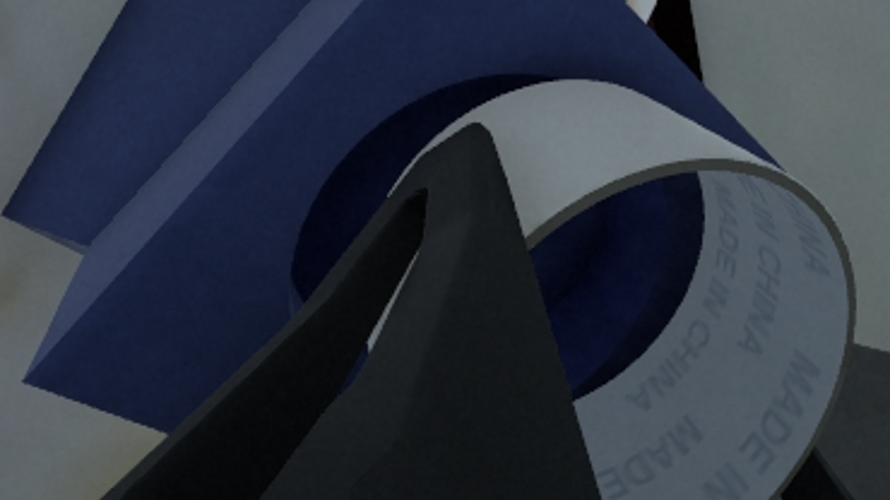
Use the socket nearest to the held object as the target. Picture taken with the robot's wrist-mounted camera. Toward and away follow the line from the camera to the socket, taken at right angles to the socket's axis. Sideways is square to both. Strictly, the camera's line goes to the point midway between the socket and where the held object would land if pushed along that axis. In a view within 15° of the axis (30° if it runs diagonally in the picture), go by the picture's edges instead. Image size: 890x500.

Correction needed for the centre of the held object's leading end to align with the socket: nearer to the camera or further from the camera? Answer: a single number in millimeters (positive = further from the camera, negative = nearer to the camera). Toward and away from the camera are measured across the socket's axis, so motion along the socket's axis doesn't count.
-6.2

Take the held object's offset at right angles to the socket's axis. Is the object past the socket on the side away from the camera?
Yes

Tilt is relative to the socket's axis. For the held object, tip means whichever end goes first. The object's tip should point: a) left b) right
a

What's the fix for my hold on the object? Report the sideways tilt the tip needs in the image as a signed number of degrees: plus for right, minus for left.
-2°

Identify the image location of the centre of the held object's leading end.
x=557, y=259

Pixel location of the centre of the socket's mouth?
x=502, y=262

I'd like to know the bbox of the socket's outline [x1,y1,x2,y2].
[290, 74, 666, 437]

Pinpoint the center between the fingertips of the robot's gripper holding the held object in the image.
x=601, y=259

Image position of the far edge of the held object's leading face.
x=638, y=367

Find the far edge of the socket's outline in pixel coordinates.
x=592, y=373

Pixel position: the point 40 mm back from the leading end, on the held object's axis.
x=648, y=378

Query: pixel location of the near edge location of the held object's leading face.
x=452, y=122

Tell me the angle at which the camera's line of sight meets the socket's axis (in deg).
34 degrees

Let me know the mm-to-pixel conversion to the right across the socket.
4.9

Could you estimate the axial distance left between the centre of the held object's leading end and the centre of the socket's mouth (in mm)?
3.5 mm

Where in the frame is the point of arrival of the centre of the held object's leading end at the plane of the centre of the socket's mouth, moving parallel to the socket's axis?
x=550, y=252
